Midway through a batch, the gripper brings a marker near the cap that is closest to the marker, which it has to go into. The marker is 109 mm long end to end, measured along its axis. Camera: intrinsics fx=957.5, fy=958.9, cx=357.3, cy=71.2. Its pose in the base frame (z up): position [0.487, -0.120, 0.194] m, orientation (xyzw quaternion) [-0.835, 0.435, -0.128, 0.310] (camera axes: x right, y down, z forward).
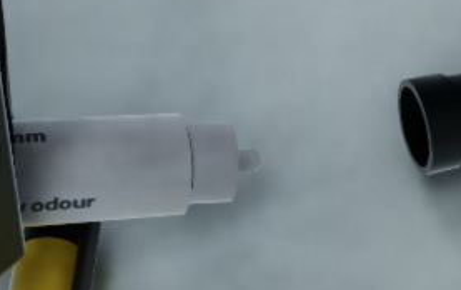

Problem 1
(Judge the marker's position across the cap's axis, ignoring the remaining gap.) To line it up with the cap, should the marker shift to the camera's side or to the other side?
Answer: the other side
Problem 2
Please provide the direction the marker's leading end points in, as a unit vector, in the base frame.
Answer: [0.75, -0.57, -0.34]
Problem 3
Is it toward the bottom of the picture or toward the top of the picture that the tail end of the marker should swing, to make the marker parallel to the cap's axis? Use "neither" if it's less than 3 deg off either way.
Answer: down
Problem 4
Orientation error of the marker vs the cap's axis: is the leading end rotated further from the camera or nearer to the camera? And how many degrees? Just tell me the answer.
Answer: further, 11 deg
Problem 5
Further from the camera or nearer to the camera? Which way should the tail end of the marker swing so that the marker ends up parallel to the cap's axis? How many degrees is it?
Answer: further, 11 deg
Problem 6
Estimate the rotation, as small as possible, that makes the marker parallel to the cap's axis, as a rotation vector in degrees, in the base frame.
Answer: [-8, -11, 1]
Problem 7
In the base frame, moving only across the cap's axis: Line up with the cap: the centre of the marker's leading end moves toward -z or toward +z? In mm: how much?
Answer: -z, 2.4 mm
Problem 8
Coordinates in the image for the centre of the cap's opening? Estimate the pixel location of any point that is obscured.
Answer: [414, 127]
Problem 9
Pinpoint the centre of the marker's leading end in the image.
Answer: [261, 159]
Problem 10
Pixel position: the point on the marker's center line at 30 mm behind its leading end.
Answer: [67, 172]
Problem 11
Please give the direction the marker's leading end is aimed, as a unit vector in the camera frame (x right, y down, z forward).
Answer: [0.92, -0.02, 0.40]
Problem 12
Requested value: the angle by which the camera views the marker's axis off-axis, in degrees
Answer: 73 deg
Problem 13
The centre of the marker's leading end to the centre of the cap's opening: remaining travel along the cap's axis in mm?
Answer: 26.9 mm
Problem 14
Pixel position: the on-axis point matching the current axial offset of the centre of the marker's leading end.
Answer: [259, 162]
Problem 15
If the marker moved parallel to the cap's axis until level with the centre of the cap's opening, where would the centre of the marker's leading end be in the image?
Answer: [417, 123]
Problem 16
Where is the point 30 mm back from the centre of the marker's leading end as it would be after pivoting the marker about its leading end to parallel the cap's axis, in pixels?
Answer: [70, 203]
